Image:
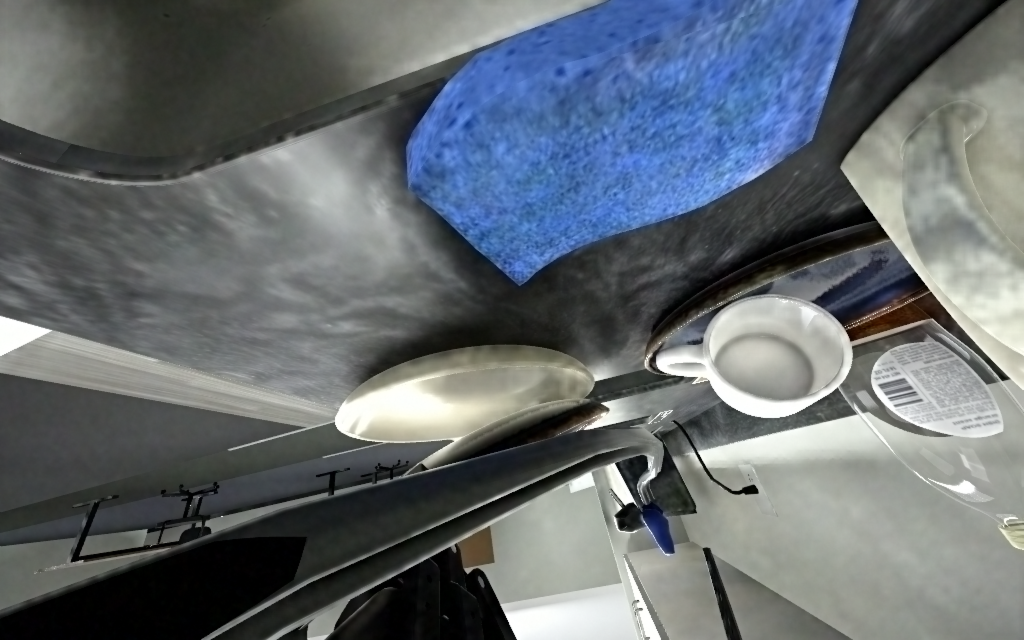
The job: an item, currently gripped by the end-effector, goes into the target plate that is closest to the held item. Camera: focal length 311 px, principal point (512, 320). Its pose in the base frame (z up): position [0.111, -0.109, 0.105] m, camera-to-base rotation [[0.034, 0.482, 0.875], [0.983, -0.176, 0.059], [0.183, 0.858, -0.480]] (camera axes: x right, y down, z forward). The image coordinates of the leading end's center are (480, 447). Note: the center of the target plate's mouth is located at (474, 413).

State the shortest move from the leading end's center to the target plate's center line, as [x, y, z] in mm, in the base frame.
[1.1, -1.5, 0.0]
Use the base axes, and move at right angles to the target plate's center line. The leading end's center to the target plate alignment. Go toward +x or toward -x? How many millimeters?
Unclear from this view: probably between 3.0 mm -x and 13.0 mm +x. A closer look or another angle would help.
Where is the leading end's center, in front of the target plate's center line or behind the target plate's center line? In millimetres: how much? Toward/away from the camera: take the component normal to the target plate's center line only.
Hard to tell from this view: somewhere between 10.0 mm in front and 7.0 mm behind. A closer look or another angle would help.
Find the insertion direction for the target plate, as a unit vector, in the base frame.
[0.00, 0.00, -1.00]
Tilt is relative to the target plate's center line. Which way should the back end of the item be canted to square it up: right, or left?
It should be canted left.
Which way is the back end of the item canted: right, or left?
It's canted right.
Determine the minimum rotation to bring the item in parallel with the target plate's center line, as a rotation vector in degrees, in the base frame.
[16, -1, 0]
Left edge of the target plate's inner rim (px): (349, 434)
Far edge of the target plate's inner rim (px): (477, 434)
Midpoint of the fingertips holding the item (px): (417, 486)
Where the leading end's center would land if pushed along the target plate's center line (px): (476, 412)
